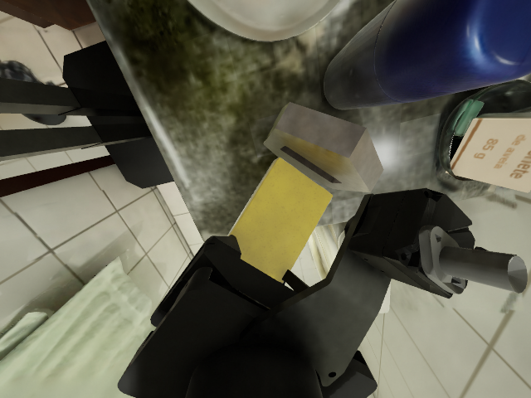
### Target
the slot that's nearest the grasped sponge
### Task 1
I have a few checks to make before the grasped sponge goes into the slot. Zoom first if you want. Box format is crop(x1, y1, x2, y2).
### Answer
crop(160, 100, 380, 320)
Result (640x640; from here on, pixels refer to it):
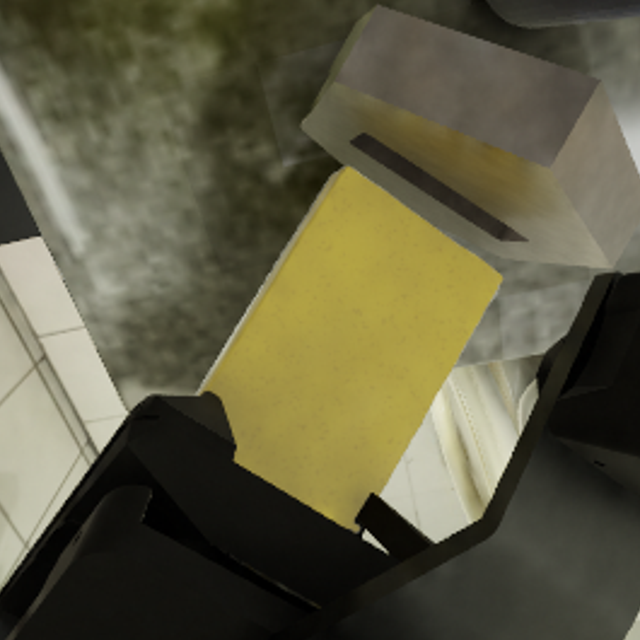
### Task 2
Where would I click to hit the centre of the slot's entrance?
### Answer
(438, 191)
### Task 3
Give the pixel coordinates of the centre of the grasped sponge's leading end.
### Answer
(418, 223)
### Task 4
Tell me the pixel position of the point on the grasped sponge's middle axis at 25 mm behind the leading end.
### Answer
(383, 282)
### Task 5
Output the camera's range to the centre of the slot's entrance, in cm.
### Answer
18.7 cm
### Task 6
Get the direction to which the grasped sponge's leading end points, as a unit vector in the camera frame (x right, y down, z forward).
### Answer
[0.52, -0.85, 0.09]
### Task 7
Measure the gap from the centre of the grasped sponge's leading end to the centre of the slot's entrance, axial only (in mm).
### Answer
13
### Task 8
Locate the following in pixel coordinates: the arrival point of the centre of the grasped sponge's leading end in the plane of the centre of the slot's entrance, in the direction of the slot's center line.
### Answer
(437, 190)
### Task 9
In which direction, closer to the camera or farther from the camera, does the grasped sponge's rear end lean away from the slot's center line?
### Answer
closer
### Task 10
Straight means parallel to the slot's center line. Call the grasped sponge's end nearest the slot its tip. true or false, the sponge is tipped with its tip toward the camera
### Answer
false
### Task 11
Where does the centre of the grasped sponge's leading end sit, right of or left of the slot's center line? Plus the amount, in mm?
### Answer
1 mm left
